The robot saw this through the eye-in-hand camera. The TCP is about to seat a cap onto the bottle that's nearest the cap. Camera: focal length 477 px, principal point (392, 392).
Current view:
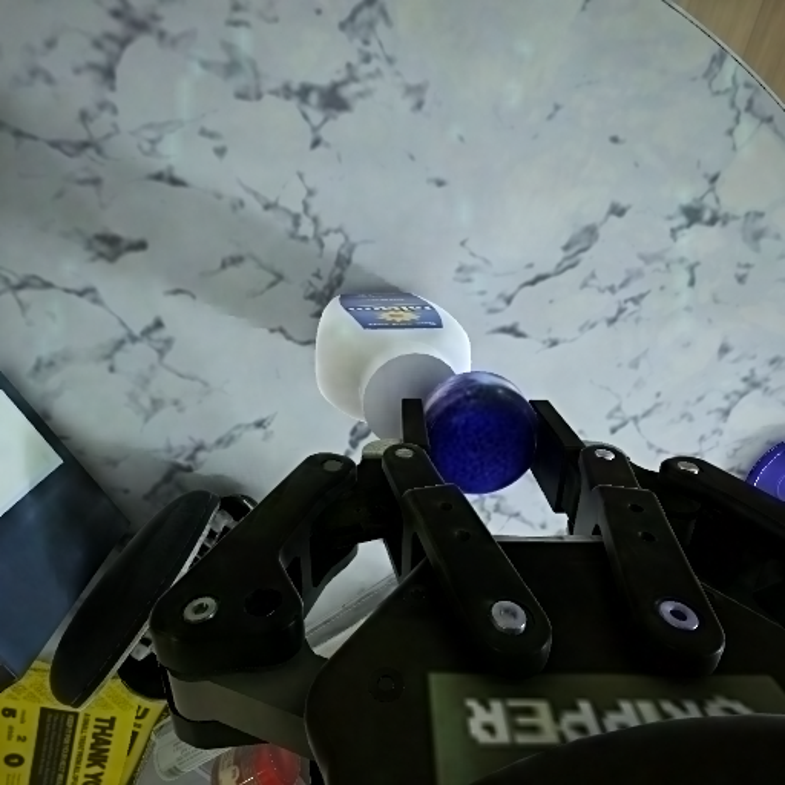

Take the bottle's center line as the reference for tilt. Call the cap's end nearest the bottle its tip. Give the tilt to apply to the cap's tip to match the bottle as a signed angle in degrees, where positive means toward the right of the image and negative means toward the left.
-7°

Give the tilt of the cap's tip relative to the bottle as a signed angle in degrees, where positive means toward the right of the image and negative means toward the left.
+7°

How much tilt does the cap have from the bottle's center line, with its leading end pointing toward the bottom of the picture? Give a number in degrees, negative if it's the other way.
-2

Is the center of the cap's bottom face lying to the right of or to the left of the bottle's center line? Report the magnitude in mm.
Right, 20 mm

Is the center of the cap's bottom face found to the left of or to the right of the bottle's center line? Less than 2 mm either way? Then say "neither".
Right

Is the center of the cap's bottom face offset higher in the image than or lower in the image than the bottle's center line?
Lower

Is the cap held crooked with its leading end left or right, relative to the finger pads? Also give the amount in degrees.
0°
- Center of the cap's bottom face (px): (472, 424)
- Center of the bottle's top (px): (413, 402)
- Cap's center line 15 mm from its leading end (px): (480, 443)
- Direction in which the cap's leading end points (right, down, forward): [-0.02, -0.36, 0.93]
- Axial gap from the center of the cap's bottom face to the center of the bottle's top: 8 mm
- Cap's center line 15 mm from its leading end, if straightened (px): (486, 442)
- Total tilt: 7°
